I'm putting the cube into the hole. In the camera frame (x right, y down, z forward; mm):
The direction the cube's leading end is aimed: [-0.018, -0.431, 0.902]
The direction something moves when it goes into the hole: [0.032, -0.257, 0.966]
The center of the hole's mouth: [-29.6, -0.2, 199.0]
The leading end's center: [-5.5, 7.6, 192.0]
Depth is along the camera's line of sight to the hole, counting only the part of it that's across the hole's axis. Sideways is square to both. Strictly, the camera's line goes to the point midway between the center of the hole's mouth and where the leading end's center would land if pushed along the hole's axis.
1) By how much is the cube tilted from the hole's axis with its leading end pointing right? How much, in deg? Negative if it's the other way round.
-7
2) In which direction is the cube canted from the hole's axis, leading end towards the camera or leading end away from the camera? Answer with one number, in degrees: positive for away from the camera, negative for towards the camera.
-9
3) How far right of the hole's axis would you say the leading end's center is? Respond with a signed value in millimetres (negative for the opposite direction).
24.6
